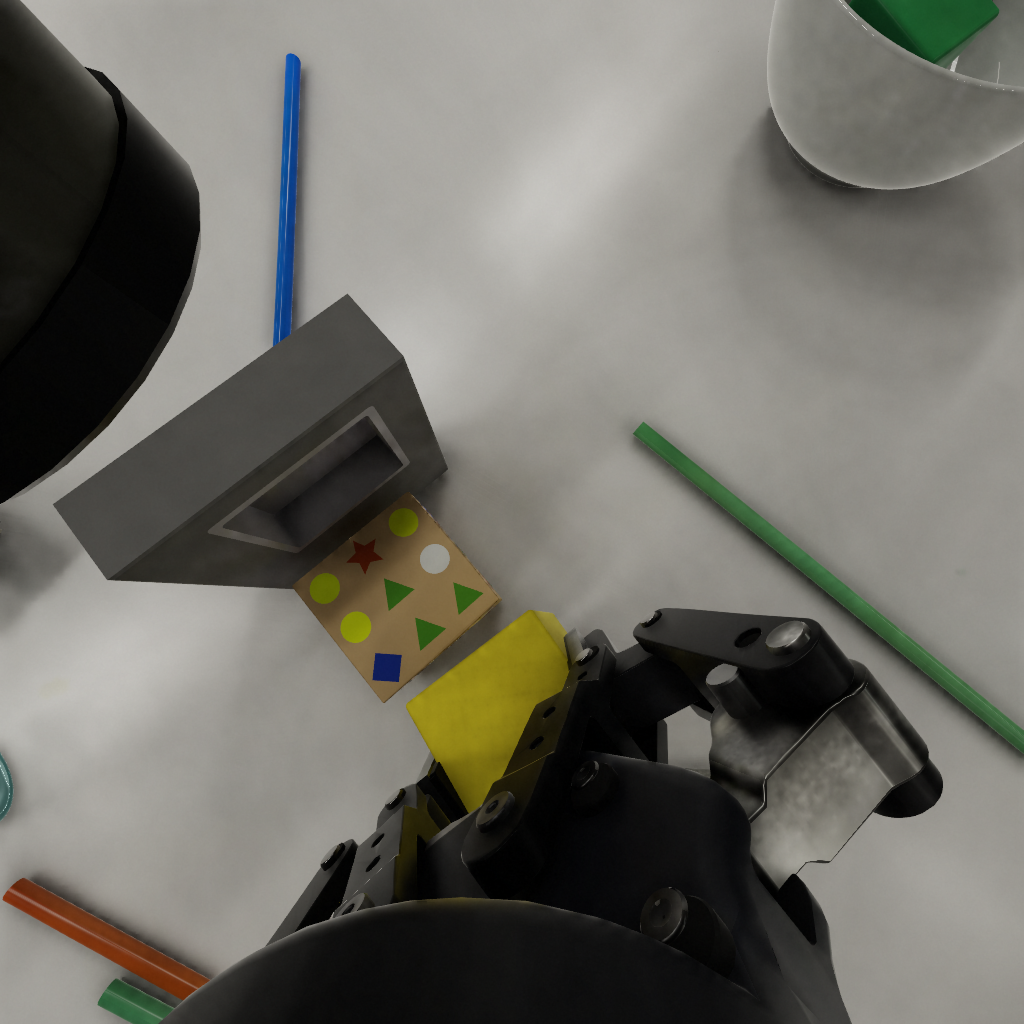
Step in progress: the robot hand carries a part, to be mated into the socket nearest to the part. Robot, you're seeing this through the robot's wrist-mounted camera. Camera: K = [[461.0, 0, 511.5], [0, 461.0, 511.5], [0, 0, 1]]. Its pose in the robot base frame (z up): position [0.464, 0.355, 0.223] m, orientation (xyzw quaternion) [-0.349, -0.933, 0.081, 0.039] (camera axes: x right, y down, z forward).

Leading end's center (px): x=487, y=651
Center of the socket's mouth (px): x=329, y=490
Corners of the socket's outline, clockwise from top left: x=220, y=527, x=367, y=414, x=403, y=465, x=300, y=547
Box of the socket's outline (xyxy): [220, 414, 403, 547]
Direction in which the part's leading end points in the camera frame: [-0.57, -0.76, 0.31]
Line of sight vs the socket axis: 67°
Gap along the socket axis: 76.0 mm
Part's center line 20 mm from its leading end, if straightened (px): x=525, y=696
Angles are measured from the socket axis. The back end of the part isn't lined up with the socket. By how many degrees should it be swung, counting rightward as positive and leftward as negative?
+7°
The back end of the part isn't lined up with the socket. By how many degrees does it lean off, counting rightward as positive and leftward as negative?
-7°
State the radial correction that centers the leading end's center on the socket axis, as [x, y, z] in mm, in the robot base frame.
[4.4, 0.0, 18.1]
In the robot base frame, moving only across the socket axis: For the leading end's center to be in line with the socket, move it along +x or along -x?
+x
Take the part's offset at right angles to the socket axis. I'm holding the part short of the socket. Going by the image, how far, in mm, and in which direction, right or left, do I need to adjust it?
6.5 mm, left
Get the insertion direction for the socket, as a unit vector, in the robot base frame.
[0.00, -1.00, 0.00]
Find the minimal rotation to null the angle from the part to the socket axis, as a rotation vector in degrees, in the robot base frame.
[-10, 0, 6]
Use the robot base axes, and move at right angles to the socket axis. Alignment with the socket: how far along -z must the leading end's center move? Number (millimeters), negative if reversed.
-18.1
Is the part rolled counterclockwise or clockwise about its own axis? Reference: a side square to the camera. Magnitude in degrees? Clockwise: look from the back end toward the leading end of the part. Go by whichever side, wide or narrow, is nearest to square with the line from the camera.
Counterclockwise, 14°
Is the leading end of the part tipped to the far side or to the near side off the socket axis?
Far side
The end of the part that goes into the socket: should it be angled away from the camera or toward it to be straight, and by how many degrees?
Toward the camera, 10°
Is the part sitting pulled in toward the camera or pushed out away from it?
Pushed out away from the camera, 17.4 mm.
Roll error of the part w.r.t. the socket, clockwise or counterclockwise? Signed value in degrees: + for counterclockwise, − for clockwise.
9
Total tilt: 12°
